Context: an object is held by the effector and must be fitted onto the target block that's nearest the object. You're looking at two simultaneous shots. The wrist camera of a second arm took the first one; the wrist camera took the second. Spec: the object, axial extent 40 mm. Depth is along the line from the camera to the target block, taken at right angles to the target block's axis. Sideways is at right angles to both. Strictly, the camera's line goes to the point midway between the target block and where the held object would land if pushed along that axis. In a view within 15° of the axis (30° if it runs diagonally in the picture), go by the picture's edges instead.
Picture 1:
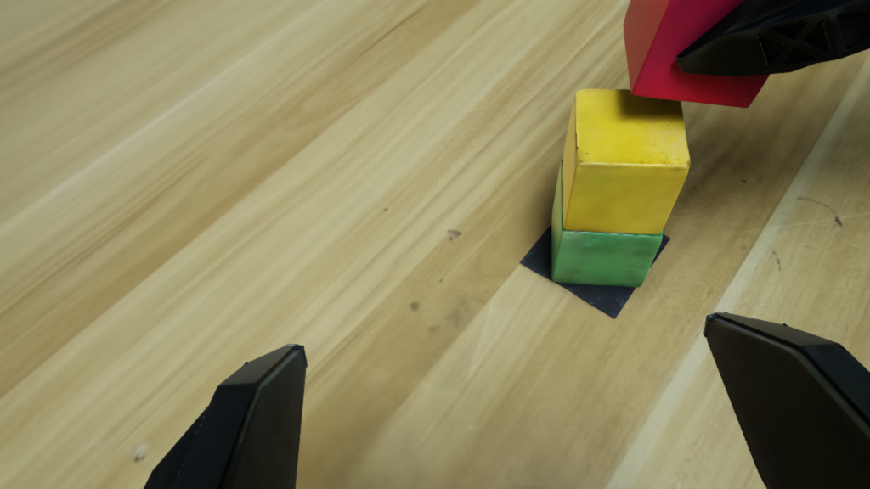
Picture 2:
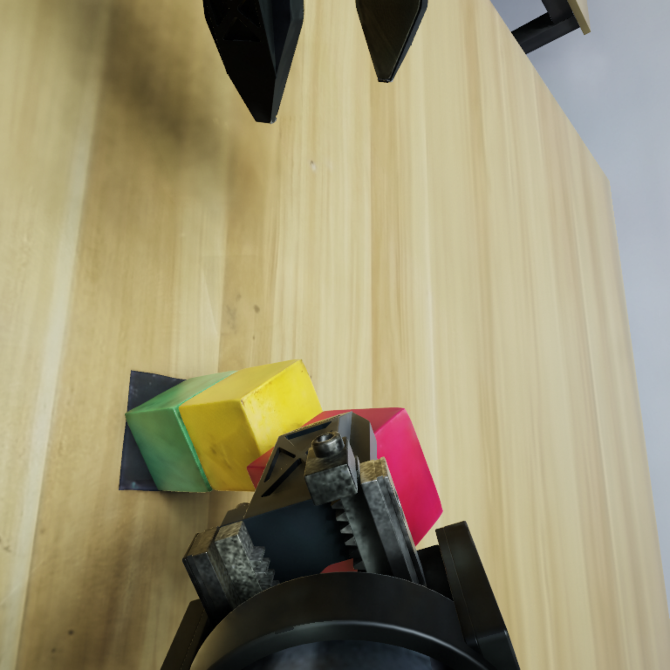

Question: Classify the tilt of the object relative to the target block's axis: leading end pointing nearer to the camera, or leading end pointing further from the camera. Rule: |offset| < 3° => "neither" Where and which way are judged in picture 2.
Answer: Further
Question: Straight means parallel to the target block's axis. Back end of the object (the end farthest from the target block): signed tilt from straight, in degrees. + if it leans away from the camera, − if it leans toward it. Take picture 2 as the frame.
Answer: -5°
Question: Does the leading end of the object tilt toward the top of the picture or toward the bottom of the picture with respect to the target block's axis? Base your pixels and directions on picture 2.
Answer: Up
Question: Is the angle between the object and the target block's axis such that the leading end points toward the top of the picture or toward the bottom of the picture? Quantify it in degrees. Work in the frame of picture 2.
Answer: Up, 3°
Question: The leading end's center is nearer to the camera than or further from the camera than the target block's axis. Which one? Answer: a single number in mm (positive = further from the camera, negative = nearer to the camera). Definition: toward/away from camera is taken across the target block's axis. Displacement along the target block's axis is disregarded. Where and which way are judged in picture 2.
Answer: -5.6
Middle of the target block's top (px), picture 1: [630, 124]
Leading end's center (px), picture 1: [681, 64]
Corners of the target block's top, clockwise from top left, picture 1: [573, 86], [679, 89], [694, 167], [576, 163]
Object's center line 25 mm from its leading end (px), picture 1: [712, 0]
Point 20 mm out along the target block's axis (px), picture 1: [643, 80]
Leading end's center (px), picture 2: [306, 485]
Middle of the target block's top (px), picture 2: [291, 422]
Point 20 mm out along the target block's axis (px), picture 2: [330, 419]
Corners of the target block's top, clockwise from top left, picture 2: [238, 399], [303, 356], [336, 441], [278, 494]
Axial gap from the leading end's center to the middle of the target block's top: 12.9 mm
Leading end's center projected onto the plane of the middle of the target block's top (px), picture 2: [281, 484]
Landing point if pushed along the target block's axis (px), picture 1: [671, 93]
